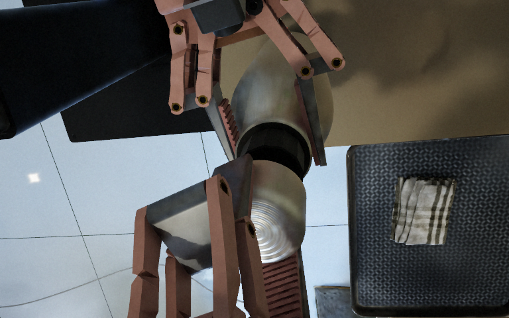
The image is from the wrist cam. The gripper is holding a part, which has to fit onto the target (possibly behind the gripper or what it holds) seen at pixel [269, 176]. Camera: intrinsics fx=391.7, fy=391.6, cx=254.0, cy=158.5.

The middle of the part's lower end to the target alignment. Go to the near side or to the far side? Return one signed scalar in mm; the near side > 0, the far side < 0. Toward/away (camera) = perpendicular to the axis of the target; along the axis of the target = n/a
2

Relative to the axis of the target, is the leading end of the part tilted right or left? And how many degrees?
2.8 deg right

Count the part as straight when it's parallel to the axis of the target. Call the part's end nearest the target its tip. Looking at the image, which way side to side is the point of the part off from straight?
Right

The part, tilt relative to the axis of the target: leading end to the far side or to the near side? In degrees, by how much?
8.6 deg to the near side

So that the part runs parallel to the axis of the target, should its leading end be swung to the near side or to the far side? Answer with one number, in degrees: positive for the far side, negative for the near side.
8.6
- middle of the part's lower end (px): (265, 194)
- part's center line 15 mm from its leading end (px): (260, 212)
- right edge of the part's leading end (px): (305, 203)
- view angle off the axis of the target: 27.6 deg
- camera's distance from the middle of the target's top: 22.8 cm
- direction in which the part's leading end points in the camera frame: [0.19, -0.53, 0.82]
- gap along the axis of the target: 18 mm
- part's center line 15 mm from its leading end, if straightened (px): (262, 208)
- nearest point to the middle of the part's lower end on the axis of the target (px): (266, 191)
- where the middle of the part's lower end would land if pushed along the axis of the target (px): (268, 179)
